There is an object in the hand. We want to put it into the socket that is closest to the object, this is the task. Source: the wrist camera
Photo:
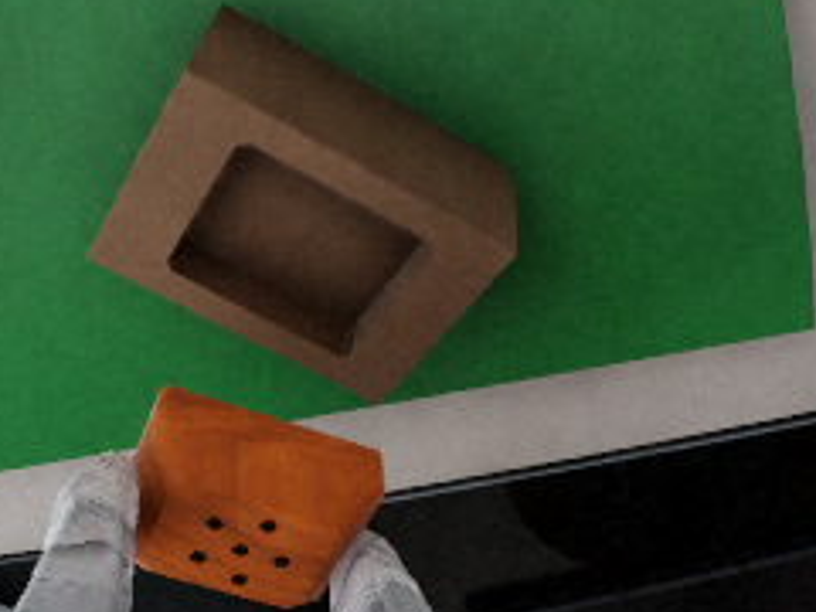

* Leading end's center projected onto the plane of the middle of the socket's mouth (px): [276, 351]

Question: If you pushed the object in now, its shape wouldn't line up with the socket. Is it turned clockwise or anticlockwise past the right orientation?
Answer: It's turned anticlockwise past it.

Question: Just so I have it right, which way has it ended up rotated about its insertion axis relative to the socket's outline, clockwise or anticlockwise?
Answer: Anticlockwise
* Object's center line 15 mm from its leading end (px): [241, 534]

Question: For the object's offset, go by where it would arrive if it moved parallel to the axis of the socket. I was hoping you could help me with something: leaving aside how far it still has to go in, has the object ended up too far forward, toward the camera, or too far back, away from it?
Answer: back
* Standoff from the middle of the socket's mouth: 37.5 mm
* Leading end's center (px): [244, 478]
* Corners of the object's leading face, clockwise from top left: [165, 378], [383, 447], [313, 563], [115, 507]
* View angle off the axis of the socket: 37.3 degrees

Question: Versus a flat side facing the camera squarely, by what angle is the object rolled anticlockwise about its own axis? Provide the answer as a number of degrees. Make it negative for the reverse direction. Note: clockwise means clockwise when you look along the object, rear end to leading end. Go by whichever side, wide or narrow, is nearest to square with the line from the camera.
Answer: -17.1

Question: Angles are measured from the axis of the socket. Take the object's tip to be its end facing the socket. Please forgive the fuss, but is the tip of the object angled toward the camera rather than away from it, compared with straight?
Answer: No

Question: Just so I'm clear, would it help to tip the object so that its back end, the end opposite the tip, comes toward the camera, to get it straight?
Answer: No

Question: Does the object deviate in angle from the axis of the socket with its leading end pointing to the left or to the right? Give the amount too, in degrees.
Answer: Left, 6.8 degrees

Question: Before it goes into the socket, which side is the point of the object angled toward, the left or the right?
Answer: It's angled toward the left.
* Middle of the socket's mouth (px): [297, 257]
